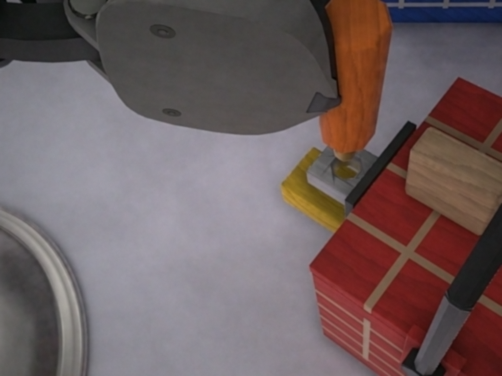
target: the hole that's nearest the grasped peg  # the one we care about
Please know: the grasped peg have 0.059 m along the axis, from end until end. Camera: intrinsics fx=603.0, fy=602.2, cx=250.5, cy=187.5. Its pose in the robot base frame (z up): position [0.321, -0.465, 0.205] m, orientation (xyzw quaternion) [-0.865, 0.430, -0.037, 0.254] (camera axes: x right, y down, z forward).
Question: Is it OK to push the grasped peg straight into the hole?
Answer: No. Swing the grasped peg's tail end 3 degrees left and 6 degrees away from the camera, pivoting on its leading end. Move the grasped peg 4 mm away from the camera. Then slide it straight in.
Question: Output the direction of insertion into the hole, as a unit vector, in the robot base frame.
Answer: [0.00, 0.00, -1.00]
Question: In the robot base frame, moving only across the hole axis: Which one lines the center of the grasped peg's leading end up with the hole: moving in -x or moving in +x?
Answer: +x
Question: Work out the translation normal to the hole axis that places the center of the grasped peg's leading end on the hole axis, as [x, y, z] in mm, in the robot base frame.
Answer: [3.1, 1.9, 0.0]
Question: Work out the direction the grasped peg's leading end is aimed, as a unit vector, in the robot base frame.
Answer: [0.05, 0.10, -0.99]
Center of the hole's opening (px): x=346, y=166
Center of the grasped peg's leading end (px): x=344, y=156
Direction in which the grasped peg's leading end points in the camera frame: [0.11, 0.38, 0.92]
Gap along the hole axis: 12 mm
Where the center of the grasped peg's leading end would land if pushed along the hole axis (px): x=345, y=177
